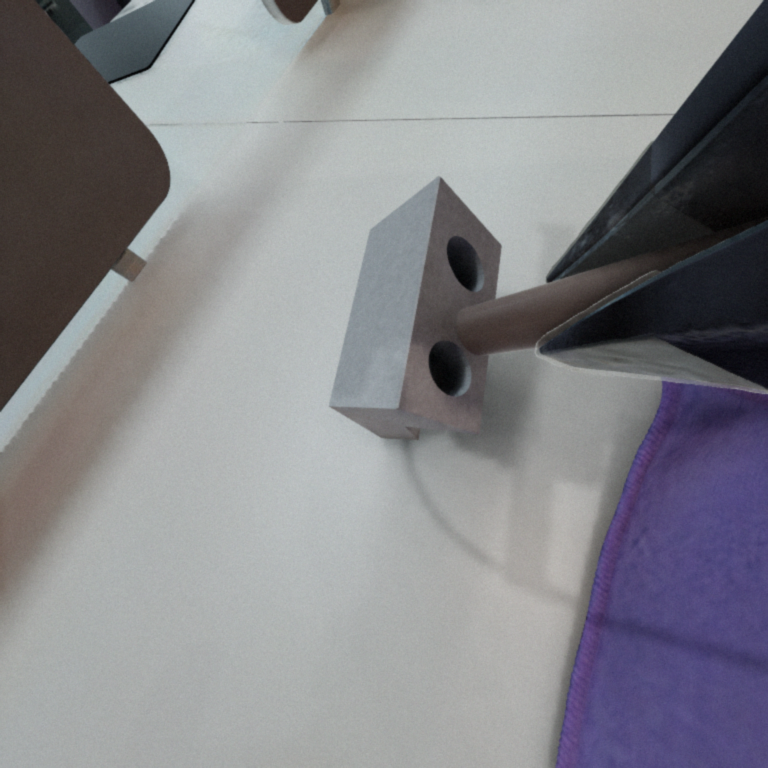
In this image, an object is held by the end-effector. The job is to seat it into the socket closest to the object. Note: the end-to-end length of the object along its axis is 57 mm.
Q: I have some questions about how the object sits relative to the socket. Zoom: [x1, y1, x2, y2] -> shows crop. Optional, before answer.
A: [370, 230, 630, 490]
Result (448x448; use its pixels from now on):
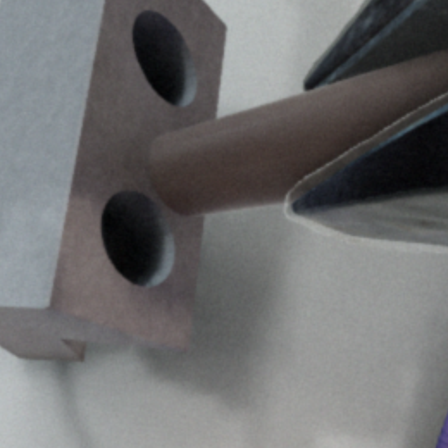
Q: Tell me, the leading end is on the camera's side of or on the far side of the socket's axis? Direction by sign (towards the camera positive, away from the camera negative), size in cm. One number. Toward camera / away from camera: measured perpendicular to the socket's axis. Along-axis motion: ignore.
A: -0.35
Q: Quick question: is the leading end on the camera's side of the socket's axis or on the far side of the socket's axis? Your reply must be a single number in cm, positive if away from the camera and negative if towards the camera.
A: 0.35
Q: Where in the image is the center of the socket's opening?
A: x=140, y=239
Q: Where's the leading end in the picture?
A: x=177, y=177
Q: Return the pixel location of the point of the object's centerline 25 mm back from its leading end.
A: x=359, y=138
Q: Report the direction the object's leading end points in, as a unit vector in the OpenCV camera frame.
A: [-0.62, 0.04, 0.79]
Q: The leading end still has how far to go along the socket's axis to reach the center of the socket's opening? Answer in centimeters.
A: 0.60 cm
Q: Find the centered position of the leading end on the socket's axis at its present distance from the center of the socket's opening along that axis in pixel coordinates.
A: x=172, y=235
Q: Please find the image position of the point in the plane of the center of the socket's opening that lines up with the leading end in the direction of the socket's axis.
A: x=145, y=184
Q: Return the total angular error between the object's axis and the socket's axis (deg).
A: 1°
